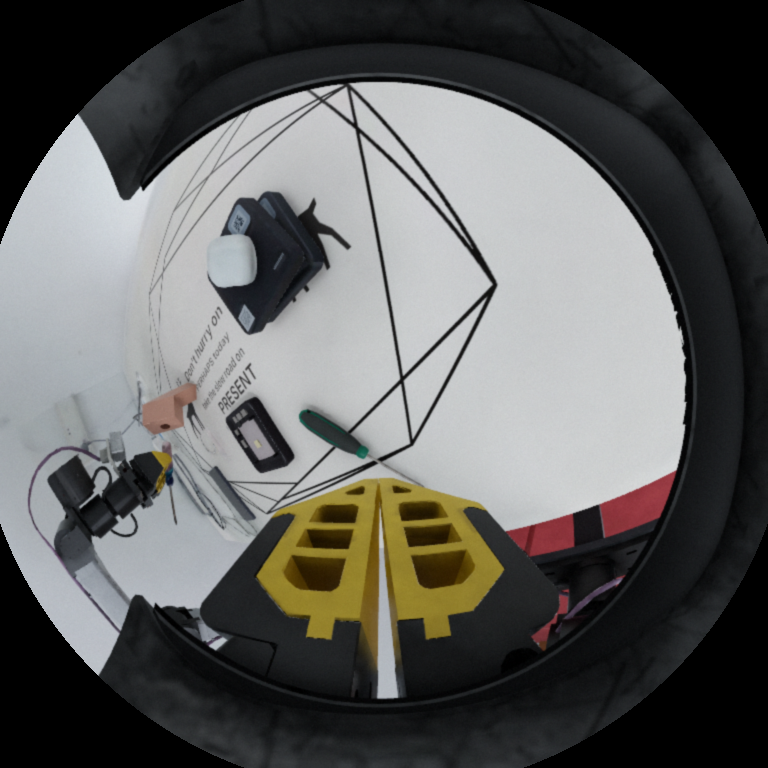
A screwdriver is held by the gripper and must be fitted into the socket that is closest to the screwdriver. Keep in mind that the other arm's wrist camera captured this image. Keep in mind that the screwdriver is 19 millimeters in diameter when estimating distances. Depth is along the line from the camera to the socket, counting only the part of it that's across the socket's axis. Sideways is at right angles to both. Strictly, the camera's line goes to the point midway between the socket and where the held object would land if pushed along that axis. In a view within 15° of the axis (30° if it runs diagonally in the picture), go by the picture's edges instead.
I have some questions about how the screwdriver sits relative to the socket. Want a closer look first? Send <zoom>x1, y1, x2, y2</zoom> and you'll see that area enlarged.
<zoom>130, 390, 230, 490</zoom>
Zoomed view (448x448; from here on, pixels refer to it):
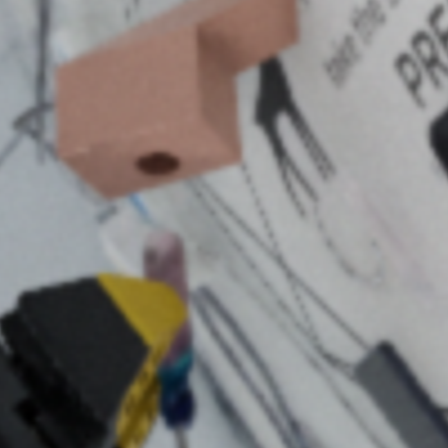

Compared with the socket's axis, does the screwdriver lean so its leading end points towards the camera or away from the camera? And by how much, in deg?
2° away

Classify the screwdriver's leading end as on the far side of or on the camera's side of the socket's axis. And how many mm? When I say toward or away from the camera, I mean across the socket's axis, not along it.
Hard to tell from this view: somewhere between 7 mm to the camera's side and 10 mm to the far side. A closer look or another angle would help.

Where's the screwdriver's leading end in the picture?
(163, 235)

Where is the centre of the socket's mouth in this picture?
(158, 164)

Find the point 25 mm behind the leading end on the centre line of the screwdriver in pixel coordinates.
(166, 291)

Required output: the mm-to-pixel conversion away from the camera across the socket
1.1

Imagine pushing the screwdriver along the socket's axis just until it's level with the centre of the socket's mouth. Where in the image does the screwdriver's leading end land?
(157, 169)
